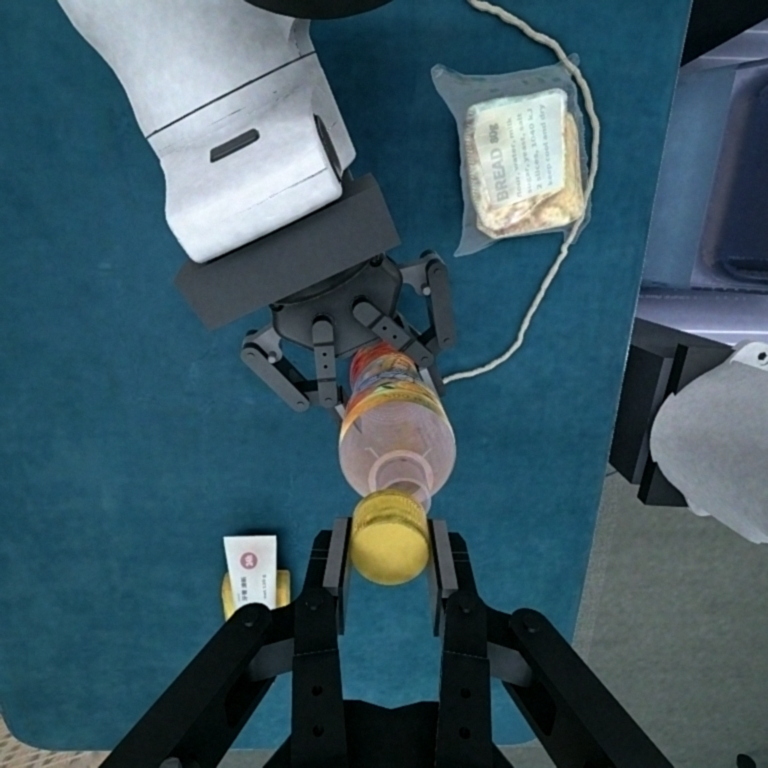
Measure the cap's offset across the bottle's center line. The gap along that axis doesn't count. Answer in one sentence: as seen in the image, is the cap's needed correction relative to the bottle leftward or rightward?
Its needed correction is rightward.
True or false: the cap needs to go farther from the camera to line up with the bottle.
True
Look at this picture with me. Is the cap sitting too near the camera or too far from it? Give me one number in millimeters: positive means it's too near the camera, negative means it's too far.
+4.3 mm
